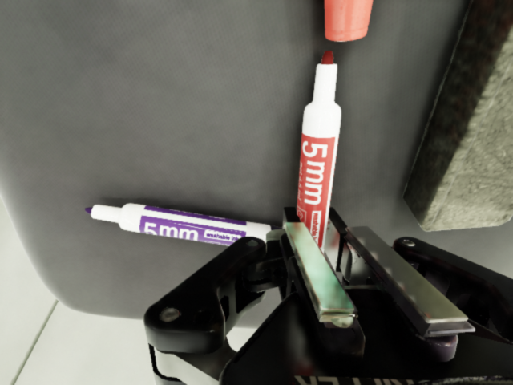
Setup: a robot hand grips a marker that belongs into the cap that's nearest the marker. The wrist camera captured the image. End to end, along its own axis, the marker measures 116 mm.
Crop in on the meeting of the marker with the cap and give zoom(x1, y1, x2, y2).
zoom(260, 10, 390, 140)
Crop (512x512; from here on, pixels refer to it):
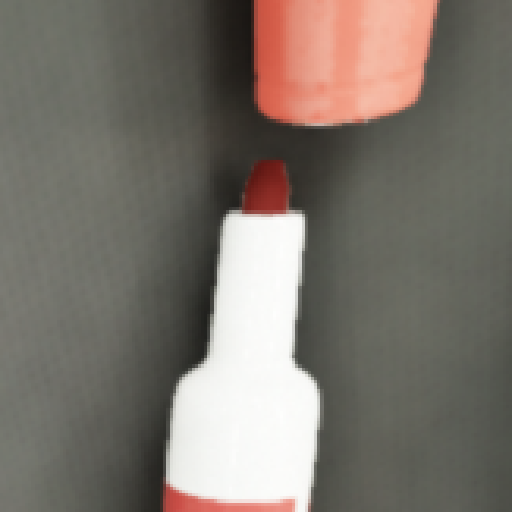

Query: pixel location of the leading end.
(269, 161)

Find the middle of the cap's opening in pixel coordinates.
(336, 102)

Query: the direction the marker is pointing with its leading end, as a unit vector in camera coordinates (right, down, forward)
[-0.01, -0.88, -0.48]

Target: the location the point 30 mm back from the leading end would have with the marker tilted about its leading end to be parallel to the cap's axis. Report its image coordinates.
(257, 417)

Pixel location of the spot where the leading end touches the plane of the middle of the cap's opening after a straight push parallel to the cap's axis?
(272, 96)

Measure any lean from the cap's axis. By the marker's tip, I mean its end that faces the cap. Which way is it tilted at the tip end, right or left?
right

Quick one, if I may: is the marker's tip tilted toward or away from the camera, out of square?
Away

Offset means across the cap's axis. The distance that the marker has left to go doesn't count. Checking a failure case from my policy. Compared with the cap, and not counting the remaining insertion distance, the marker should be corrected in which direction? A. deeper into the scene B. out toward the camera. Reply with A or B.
B

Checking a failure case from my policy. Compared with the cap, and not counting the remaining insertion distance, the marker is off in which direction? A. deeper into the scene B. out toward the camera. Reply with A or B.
A

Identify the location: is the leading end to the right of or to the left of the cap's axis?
left

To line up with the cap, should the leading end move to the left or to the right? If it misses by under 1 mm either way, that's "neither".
right
